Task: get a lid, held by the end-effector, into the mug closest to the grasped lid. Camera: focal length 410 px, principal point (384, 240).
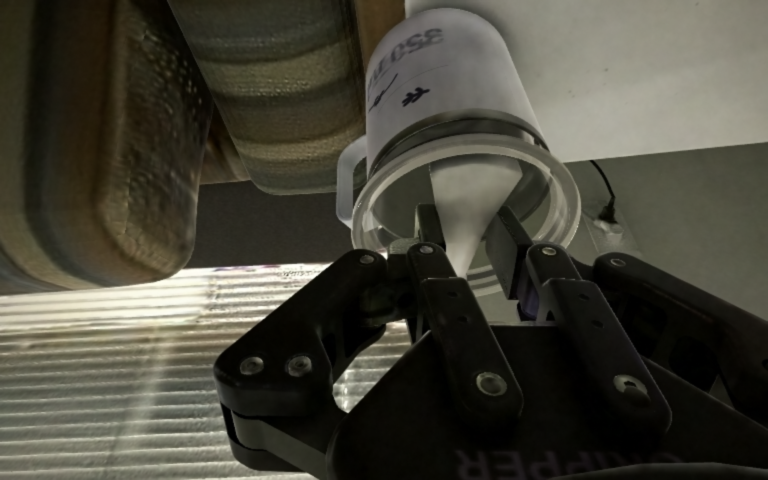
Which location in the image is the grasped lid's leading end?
(459, 217)
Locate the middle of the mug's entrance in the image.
(458, 193)
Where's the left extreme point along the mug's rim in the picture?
(373, 211)
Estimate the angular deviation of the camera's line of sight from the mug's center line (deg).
48.3 deg
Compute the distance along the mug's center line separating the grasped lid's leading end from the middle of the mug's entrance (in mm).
25.2 mm
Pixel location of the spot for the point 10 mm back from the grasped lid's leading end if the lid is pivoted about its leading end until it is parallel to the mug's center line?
(462, 236)
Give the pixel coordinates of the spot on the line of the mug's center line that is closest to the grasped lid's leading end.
(466, 235)
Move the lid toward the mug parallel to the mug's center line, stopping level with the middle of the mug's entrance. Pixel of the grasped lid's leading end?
(451, 174)
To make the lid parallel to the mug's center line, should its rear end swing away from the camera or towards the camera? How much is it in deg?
away, 5.5 deg
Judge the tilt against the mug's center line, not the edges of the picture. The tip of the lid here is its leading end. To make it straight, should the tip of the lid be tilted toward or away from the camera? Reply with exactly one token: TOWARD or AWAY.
TOWARD
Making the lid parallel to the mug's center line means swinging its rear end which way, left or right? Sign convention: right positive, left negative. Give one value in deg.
0.3
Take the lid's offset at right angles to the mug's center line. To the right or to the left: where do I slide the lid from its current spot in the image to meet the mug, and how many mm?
To the right, 1.6 mm
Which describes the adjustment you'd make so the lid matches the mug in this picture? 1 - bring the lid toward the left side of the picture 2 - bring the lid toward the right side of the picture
2
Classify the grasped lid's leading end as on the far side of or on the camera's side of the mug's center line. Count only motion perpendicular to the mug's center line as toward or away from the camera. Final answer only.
camera's side
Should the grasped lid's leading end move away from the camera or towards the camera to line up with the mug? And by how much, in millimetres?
away, 13.8 mm
